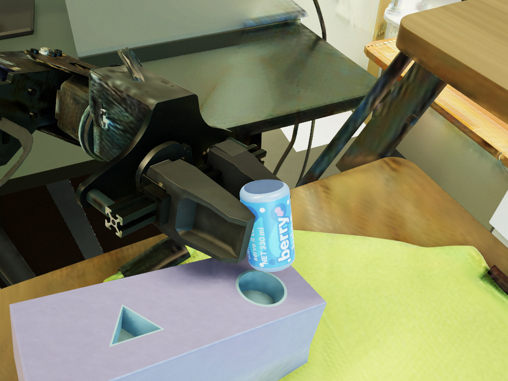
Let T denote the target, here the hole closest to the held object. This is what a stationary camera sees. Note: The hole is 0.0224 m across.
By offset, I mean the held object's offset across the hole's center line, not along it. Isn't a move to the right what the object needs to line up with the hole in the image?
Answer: No
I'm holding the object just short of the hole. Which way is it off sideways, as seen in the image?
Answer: Right.
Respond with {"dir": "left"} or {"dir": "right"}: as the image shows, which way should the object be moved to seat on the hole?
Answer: {"dir": "left"}
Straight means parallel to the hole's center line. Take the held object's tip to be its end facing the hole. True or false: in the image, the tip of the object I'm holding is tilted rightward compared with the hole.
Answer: True
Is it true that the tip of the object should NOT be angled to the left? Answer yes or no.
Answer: no
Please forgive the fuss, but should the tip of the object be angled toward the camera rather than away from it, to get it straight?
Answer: No
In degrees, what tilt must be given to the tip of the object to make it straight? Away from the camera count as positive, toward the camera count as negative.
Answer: +5°
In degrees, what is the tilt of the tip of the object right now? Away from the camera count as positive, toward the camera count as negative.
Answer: -5°
